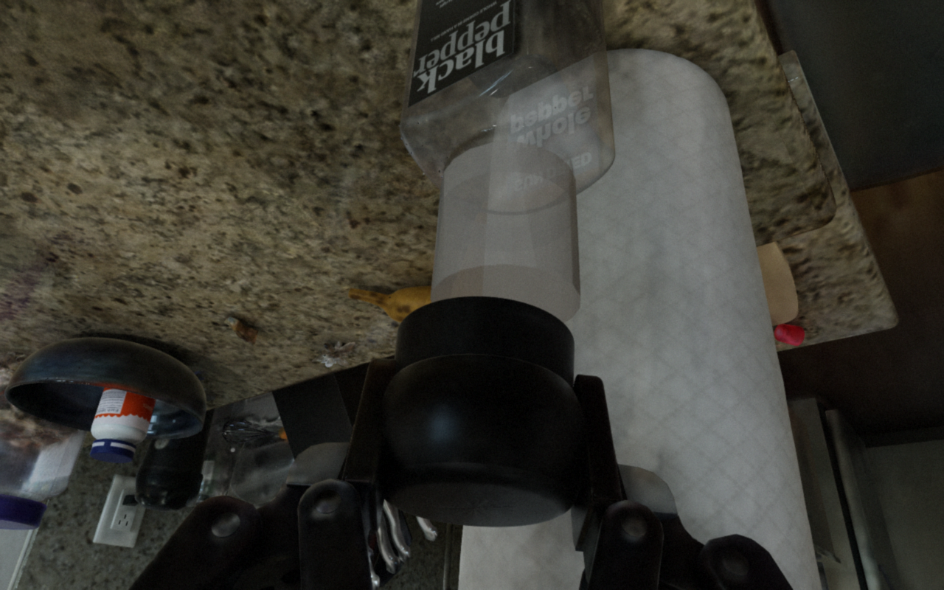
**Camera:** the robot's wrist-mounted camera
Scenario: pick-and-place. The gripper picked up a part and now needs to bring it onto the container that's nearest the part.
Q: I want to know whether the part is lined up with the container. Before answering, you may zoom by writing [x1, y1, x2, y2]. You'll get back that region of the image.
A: [310, 200, 700, 590]
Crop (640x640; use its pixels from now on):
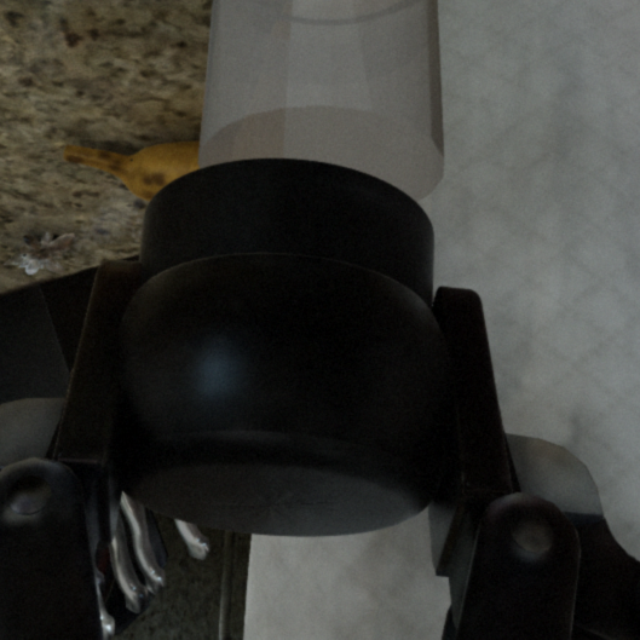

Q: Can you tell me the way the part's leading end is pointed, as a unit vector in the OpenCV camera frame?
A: [0.07, -0.84, 0.55]

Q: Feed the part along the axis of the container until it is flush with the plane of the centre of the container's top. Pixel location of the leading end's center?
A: (290, 169)

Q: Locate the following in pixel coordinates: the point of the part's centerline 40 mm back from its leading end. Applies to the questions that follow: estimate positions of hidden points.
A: (271, 481)

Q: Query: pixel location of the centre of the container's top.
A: (320, 170)

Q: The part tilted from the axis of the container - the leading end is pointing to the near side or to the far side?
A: Far side

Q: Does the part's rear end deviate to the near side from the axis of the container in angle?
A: Yes

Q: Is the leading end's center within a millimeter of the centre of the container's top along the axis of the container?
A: No

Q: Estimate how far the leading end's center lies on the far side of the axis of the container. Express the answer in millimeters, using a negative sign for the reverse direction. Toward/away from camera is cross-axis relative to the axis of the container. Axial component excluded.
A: -0.2

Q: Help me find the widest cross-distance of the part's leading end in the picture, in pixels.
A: 291 px

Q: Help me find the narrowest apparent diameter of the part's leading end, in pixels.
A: 141 px

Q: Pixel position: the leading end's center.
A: (287, 236)

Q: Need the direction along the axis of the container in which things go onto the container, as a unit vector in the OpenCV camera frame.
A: [0.05, -0.87, 0.48]

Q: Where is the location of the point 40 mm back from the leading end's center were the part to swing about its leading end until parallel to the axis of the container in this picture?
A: (277, 486)

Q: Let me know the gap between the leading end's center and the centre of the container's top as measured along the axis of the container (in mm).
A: 12.5 mm
